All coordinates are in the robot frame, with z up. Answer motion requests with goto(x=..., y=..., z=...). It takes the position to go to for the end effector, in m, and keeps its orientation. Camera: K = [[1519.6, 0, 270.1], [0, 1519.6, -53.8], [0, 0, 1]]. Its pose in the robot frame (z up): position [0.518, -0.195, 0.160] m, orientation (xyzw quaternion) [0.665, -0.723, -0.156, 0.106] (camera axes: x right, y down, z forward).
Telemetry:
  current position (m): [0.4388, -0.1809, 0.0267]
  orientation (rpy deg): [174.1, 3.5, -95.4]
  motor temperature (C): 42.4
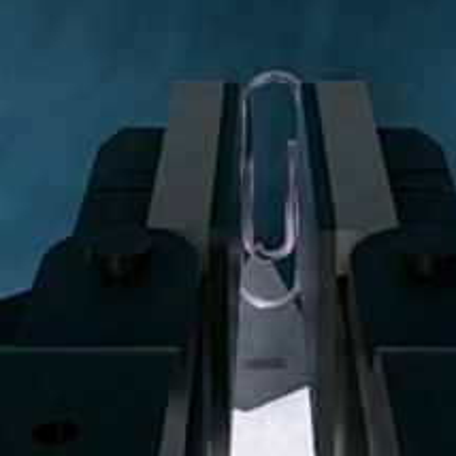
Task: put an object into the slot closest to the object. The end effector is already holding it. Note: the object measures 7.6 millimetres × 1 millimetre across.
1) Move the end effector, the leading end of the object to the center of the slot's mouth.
goto(x=0.4352, y=-0.1787, z=0.0317)
